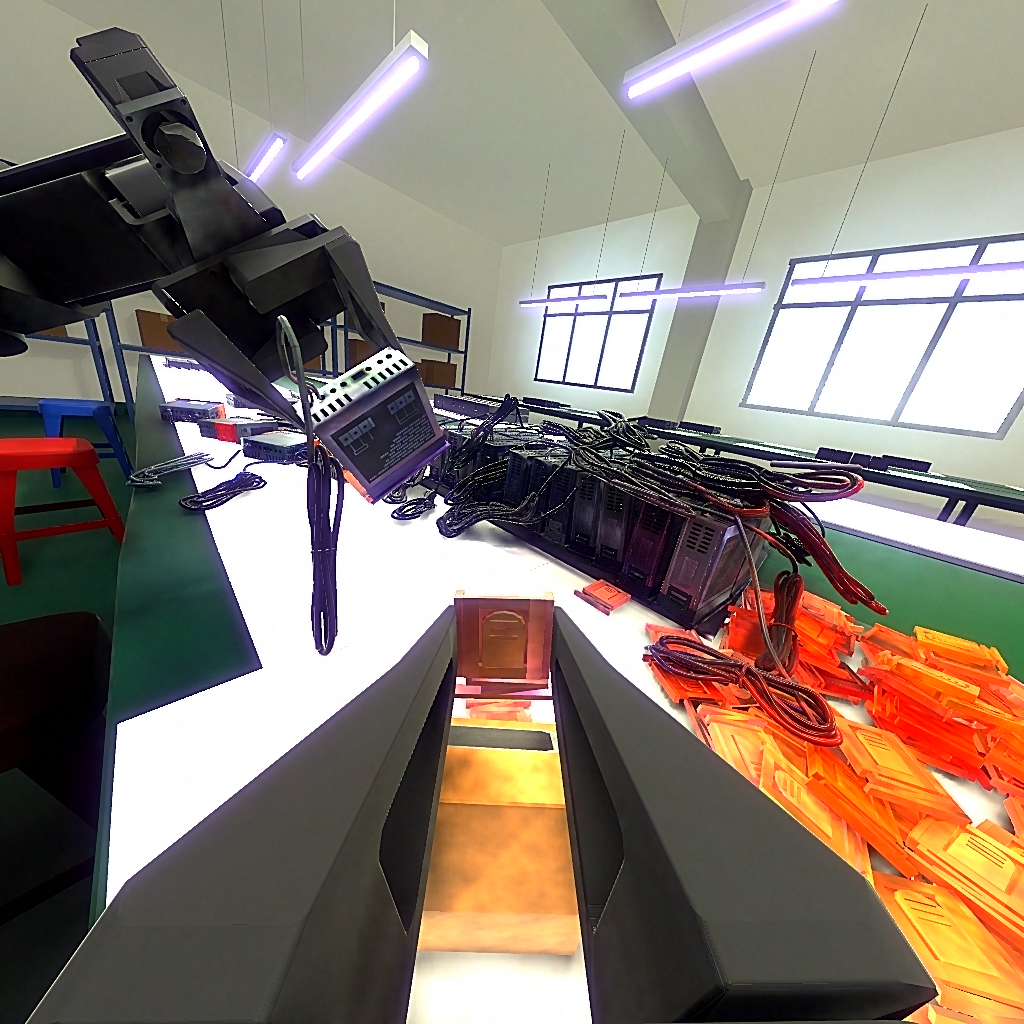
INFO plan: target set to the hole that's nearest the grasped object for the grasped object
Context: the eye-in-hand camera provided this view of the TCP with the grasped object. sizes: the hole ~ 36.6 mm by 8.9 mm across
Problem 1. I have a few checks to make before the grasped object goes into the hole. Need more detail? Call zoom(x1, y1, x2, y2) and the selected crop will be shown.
zoom(340, 530, 620, 810)
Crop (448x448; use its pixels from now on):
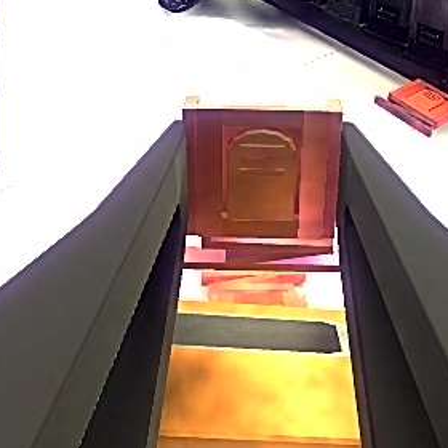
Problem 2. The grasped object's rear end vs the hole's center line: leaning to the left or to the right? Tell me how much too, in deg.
left, 4.0°
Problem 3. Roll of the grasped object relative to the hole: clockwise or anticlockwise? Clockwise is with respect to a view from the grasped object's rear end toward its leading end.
clockwise
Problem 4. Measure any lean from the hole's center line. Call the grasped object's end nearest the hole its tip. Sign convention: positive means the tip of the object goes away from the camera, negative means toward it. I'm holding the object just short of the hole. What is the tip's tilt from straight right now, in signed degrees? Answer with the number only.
13.8
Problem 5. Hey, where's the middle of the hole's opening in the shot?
(249, 332)
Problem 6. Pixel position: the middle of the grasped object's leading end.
(259, 263)
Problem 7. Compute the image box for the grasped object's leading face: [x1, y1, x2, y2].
[176, 253, 341, 273]
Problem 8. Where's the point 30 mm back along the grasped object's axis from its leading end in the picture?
(262, 132)
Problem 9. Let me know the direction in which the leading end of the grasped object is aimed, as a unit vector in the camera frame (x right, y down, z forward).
[-0.03, 0.96, 0.29]
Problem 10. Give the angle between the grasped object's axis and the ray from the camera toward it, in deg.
45.3°
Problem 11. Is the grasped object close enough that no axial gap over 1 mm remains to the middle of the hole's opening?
no
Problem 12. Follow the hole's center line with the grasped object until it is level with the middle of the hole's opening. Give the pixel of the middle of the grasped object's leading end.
(251, 333)
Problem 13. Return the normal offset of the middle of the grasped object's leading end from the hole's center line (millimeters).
0.4 mm
